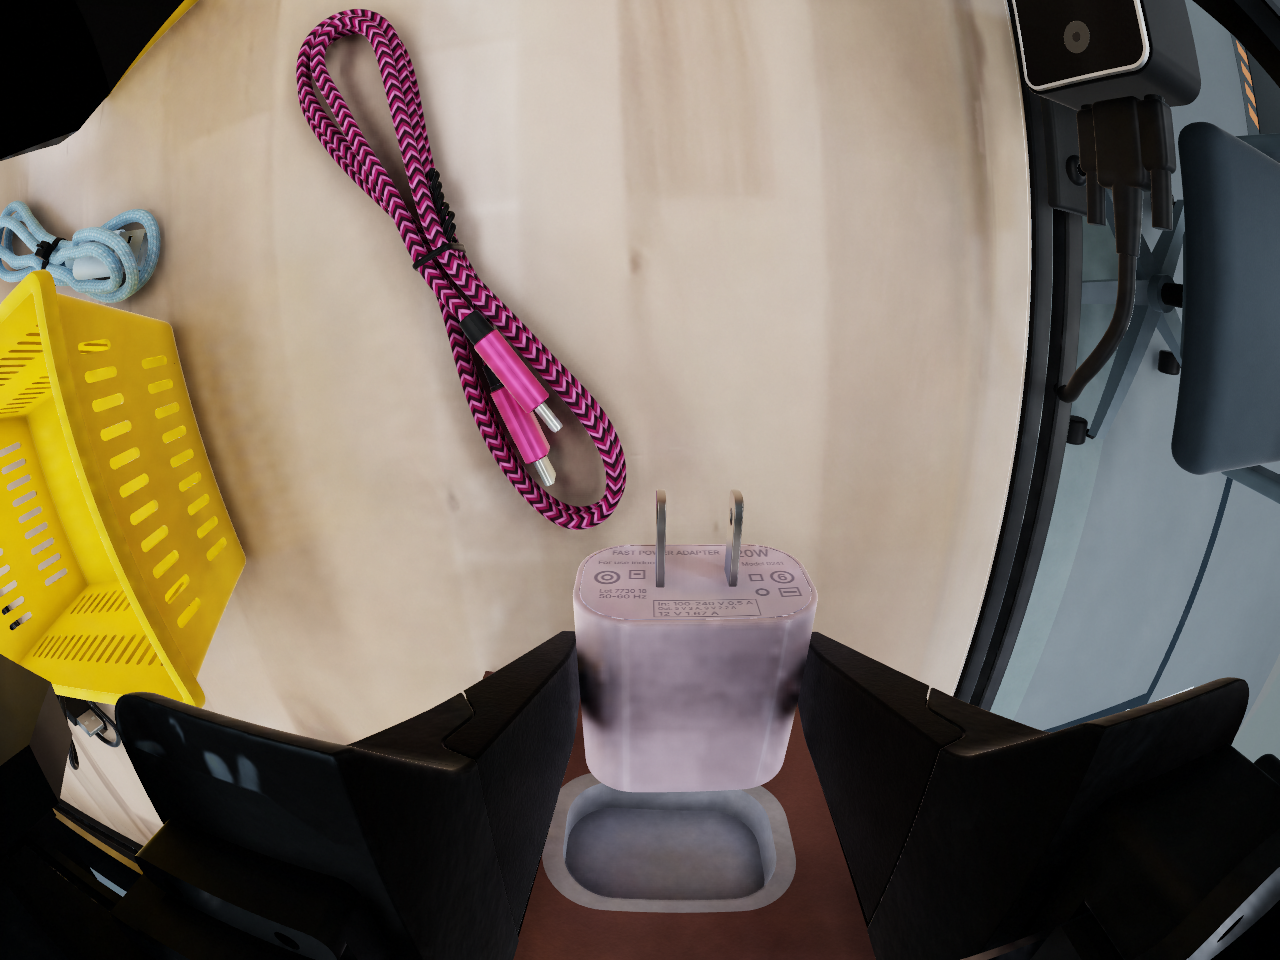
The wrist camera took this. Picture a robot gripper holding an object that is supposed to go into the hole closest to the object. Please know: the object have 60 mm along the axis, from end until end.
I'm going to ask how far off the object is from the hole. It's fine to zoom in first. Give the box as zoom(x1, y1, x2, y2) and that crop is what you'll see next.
zoom(310, 320, 950, 960)
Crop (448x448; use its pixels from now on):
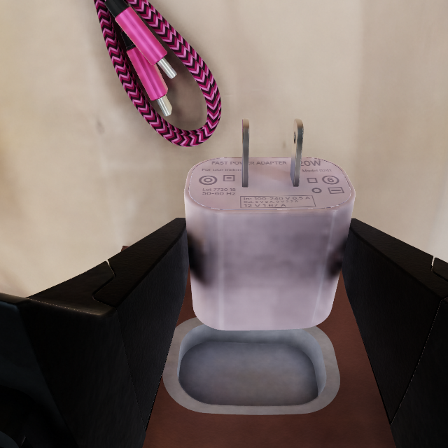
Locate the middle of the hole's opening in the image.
(252, 362)
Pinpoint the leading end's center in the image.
(262, 296)
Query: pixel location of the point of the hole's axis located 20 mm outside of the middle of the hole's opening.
(260, 327)
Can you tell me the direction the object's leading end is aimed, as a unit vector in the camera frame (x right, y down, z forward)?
[0.00, 0.94, 0.34]
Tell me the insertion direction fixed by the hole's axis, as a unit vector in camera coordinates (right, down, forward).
[-0.08, 0.94, 0.34]
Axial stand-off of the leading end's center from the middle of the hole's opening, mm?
21 mm
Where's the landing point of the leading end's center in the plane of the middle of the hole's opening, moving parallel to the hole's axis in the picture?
(254, 335)
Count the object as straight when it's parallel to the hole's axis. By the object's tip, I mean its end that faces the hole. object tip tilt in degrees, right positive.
5
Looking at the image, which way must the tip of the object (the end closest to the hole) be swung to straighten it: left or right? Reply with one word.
left
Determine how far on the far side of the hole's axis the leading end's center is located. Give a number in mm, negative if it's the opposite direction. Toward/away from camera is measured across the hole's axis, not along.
12
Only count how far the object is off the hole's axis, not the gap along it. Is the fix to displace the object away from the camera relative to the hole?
No
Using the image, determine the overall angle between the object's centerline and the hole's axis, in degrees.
5 degrees
